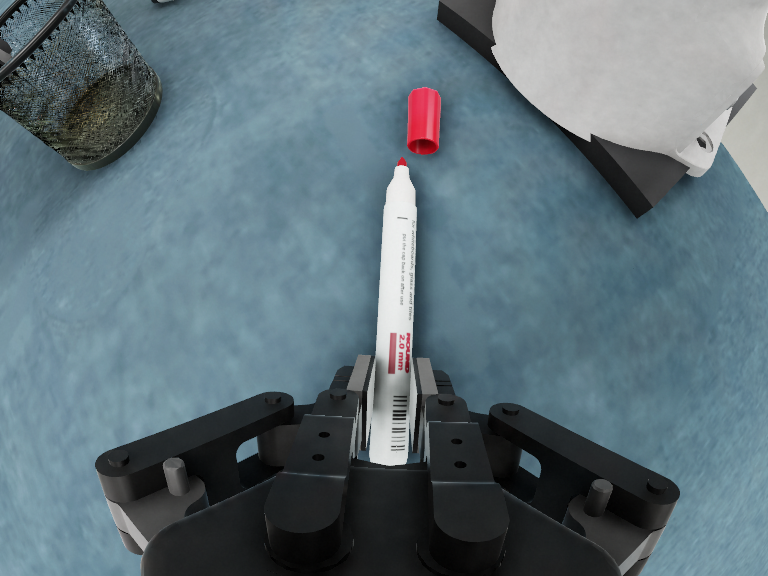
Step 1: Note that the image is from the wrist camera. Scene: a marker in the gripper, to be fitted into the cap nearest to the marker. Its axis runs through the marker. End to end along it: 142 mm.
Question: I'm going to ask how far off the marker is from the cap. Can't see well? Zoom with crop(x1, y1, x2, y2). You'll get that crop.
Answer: crop(340, 100, 460, 220)
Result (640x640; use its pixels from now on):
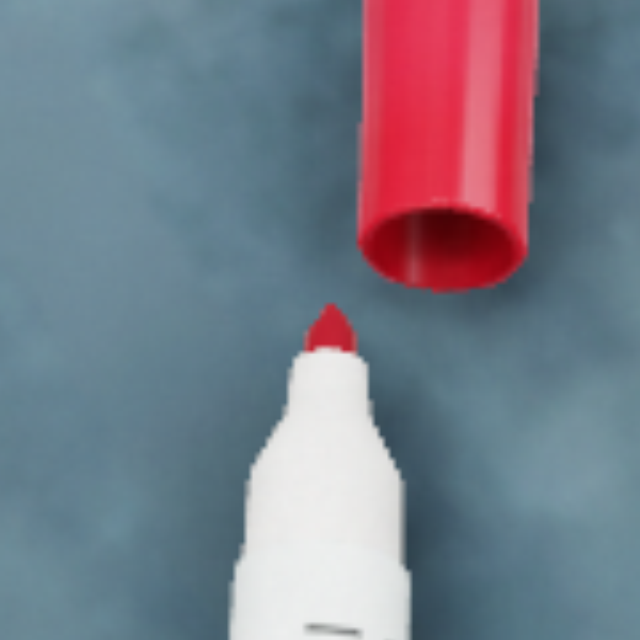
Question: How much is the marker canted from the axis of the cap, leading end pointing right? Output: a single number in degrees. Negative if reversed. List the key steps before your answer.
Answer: Leading end at (332, 310)
20 mm back along its center line: (324, 510)
If it were straight, that would be at (318, 512)
The difference has a component of 5.7 px right
At about 11.88 px/mm, that's 5.7 / 11.88 = 0.5 mm
Its tail end leans asin(0.5 / 20) = 1° that way, so its leading end points left
Final answer: -1
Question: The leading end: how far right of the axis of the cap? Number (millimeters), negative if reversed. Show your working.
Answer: Leading end at (332, 310), cap at (442, 249)
Gap along the axis ≈ 8.5 mm
Pushed straight in, it lands at (337, 230)
Its miss has a component of 105.8 px left
Scale that way ≈ 11.12 px/mm
Offset = 105.8 / 11.12 = 9.5 mm
Final answer: -9.5
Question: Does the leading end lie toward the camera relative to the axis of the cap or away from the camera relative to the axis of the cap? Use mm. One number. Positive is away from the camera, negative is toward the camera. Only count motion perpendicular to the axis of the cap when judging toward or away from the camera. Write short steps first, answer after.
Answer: Leading end at (332, 310), cap at (442, 249)
Gap along the axis ≈ 8.5 mm
Pushed straight in, it lands at (337, 230)
Its miss has a component of 13.1 px toward the camera
Scale that way ≈ 5.89 px/mm
Offset = 13.1 / 5.89 = 2.2 mm
Final answer: -2.2
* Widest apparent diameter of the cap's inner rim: 147 px
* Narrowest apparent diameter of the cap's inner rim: 78 px
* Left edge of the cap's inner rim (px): (368, 245)
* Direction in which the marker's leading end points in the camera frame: [0.05, -0.97, 0.23]
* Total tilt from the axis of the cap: 2°
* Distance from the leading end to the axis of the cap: 9.8 mm
